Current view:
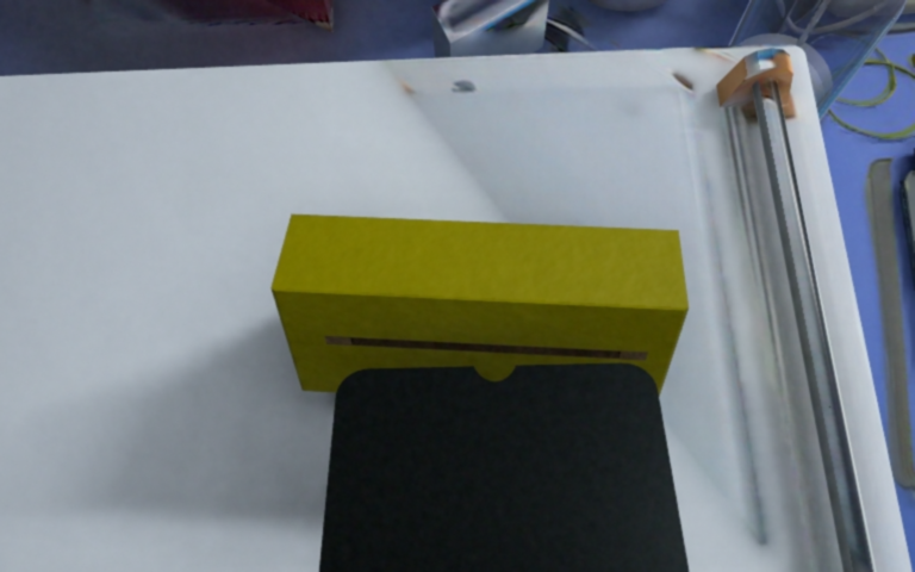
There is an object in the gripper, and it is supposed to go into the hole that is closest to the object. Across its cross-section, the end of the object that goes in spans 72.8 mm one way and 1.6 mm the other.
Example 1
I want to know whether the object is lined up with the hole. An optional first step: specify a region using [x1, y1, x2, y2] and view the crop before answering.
[230, 2, 800, 572]
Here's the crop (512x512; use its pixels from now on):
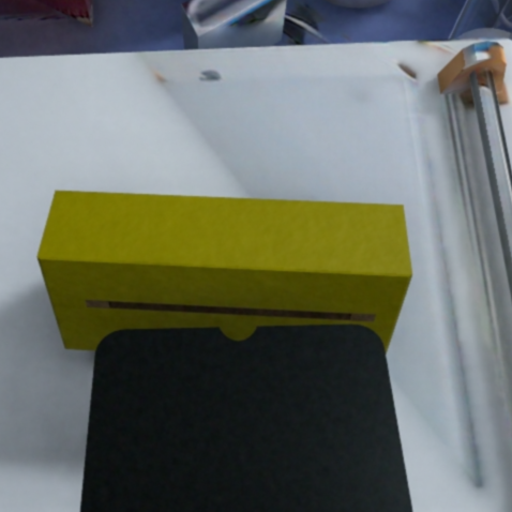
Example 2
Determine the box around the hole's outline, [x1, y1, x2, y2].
[108, 301, 351, 320]
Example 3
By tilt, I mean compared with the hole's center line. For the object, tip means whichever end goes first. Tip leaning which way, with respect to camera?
Toward the camera.
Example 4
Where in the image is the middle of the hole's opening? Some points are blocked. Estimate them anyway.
x=228, y=310
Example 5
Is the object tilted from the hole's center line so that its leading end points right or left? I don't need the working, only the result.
Left
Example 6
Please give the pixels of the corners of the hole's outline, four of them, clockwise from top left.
x=108, y=301, x=351, y=313, x=349, y=320, x=109, y=307
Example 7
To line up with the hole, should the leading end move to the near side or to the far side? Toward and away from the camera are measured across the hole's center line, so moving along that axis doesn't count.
Far side
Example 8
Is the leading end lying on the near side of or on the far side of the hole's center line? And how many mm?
28 mm to the near side
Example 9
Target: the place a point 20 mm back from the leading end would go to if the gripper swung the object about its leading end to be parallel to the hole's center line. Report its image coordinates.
x=234, y=397
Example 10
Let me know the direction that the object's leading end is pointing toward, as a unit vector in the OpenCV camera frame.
[-0.01, -0.80, 0.60]
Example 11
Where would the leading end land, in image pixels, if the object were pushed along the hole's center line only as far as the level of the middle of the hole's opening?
x=241, y=253
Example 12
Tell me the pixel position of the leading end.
x=238, y=328
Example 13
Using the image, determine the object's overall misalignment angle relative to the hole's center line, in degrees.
5
